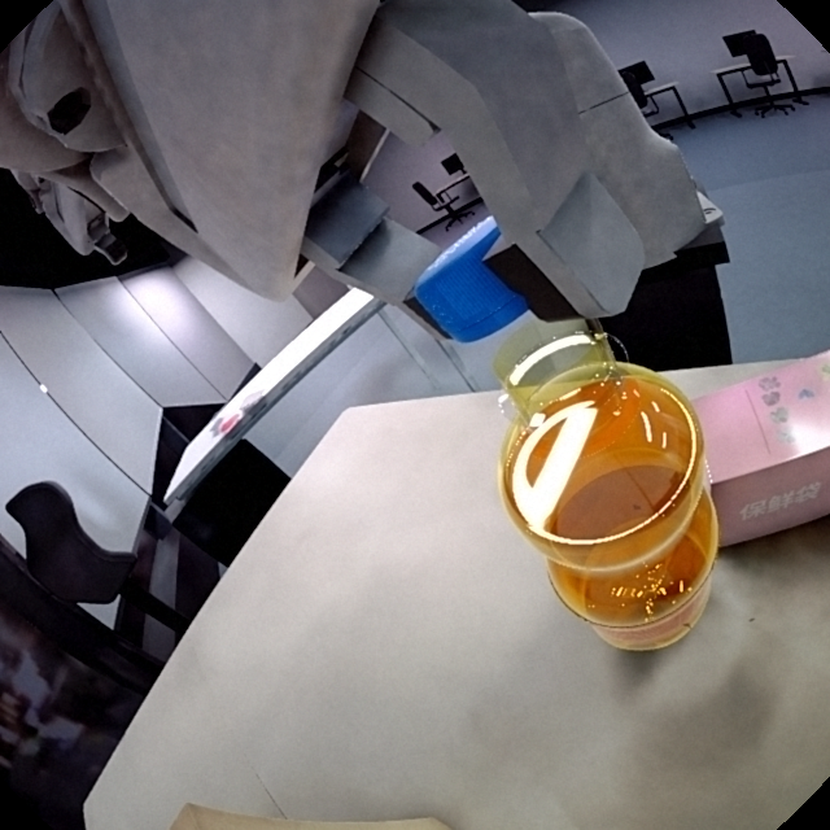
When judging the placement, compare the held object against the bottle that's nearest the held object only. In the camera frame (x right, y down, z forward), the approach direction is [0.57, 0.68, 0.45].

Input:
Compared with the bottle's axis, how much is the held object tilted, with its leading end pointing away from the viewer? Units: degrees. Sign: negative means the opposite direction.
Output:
-5

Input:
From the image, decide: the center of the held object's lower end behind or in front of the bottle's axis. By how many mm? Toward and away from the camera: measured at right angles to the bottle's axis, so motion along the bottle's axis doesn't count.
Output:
Behind, 2.2 mm

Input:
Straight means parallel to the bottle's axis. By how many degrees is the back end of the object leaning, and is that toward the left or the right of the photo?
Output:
8°, toward the left.

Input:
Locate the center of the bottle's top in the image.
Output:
(555, 364)

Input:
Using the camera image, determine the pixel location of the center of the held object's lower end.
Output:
(508, 298)

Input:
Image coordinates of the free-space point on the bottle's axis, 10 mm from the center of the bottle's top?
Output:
(536, 327)

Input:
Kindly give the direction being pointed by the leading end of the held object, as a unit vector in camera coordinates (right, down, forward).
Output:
[0.67, 0.66, 0.34]

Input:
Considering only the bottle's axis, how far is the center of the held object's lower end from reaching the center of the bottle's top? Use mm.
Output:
17.6 mm

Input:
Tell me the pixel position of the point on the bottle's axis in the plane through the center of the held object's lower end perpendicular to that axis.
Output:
(519, 297)

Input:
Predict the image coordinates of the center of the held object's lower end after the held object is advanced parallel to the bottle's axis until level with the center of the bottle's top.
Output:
(545, 363)

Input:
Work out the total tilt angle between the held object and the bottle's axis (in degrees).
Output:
9°
